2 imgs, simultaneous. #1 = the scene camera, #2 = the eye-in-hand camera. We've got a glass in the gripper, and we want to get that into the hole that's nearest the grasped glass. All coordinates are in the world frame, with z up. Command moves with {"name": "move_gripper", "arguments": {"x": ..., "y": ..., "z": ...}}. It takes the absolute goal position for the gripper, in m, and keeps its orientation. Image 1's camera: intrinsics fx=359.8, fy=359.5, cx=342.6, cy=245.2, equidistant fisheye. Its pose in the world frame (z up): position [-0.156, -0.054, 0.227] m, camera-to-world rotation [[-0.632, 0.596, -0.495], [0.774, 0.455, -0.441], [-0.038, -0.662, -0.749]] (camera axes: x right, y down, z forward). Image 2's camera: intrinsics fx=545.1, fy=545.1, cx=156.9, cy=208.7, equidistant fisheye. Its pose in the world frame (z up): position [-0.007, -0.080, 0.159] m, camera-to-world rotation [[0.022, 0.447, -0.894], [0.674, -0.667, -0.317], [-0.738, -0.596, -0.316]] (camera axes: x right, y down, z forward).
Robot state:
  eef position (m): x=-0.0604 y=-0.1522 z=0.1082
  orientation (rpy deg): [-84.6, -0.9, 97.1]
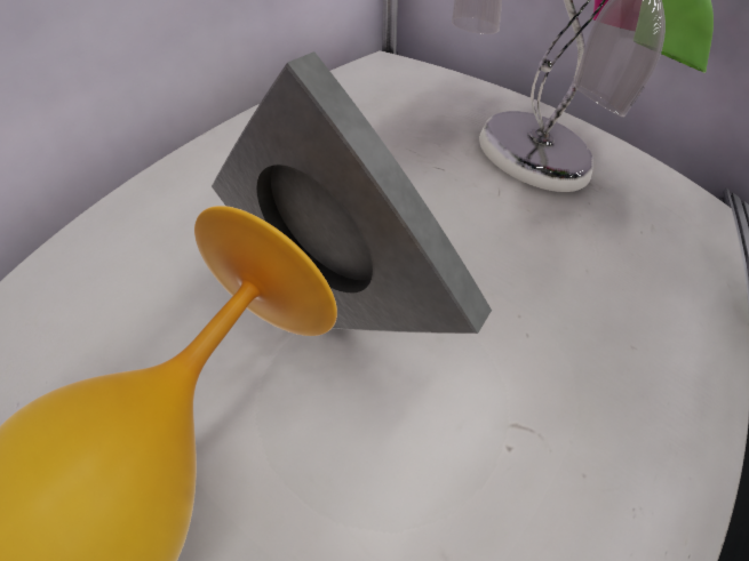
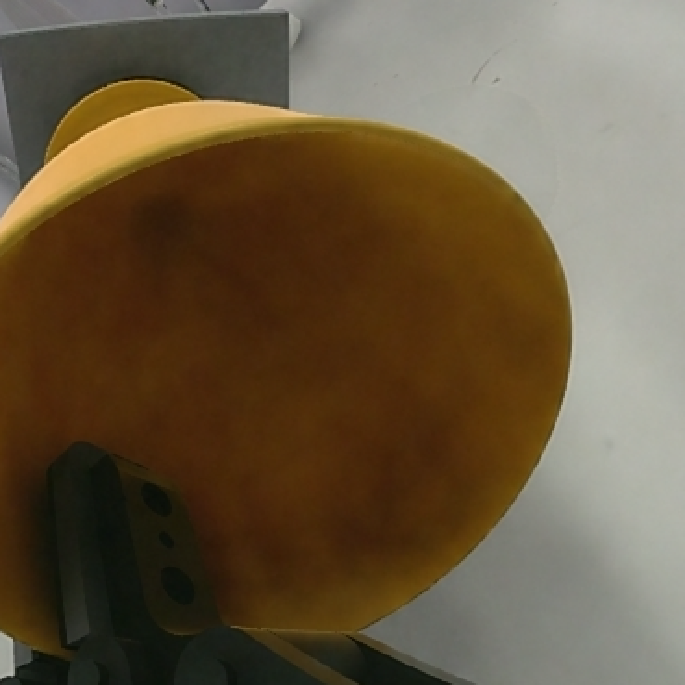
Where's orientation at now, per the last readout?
[-84.6, -0.9, 97.1]
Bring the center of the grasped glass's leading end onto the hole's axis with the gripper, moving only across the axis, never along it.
{"name": "move_gripper", "arguments": {"x": -0.0604, "y": -0.1558, "z": 0.1038}}
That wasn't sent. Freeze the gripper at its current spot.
{"name": "move_gripper", "arguments": {"x": -0.0604, "y": -0.1522, "z": 0.1082}}
